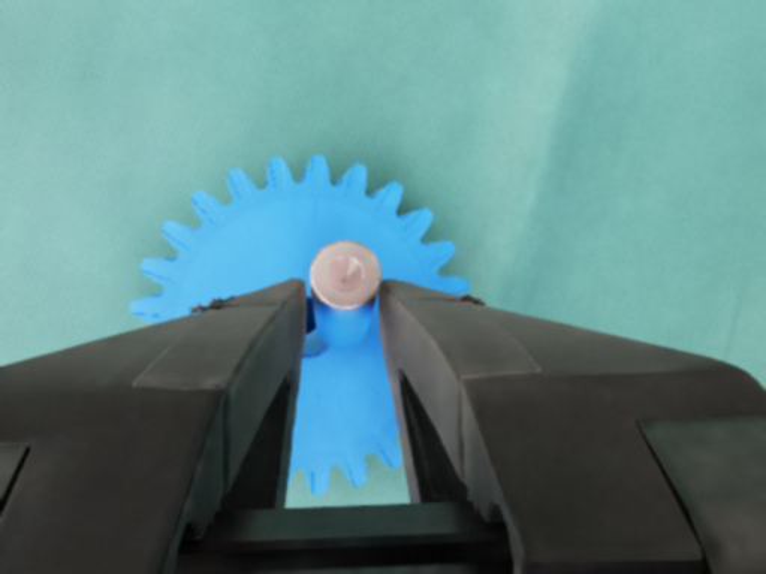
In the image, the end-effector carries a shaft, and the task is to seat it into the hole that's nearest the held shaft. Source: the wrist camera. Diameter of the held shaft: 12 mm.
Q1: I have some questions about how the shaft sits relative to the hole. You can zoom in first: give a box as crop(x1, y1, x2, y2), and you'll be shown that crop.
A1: crop(220, 250, 430, 460)
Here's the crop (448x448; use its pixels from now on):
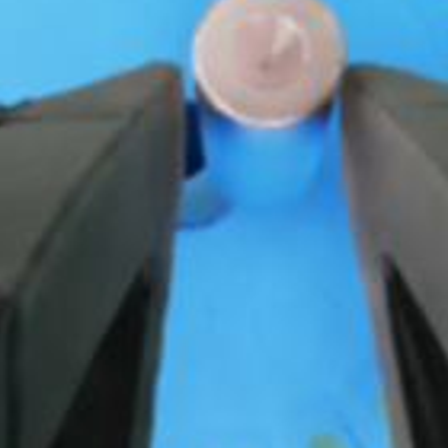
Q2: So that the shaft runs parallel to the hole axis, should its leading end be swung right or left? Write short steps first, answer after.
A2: Leading end at [260, 157]
50 mm back along its center line: [268, 51]
If it were straight, that would be at [332, 213]
The difference has a component of 60.4 px left
At about 12.87 px/mm, that's 60.4 / 12.87 = 4.7 mm
Its tail end leans asin(4.7 / 50) = 5° that way, so its leading end points right
So: left
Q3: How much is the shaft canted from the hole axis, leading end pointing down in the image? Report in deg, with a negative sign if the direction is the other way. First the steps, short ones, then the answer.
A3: Leading end at [260, 157]
50 mm back along its center line: [268, 51]
If it were straight, that would be at [332, 213]
The difference has a component of 161.3 px up in the image
At about 12.86 px/mm, that's 161.3 / 12.86 = 12.5 mm
Its tail end leans asin(12.5 / 50) = 14° that way, so its leading end points down in the image
So: 14
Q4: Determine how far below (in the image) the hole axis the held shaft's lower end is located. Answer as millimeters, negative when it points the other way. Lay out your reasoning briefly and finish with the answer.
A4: Leading end at [260, 157], hole at [188, 164]
Gap along the axis ≈ 3.4 mm
Pushed straight in, it lands at [257, 155]
Its miss has a component of 8.2 px up in the image
Scale that way ≈ 8.96 px/mm
Offset = 8.2 / 8.96 = 0.9 mm
So: -0.9
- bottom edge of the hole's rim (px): [188, 225]
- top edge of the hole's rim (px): [188, 103]
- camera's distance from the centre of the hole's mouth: 17.1 cm
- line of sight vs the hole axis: 6°
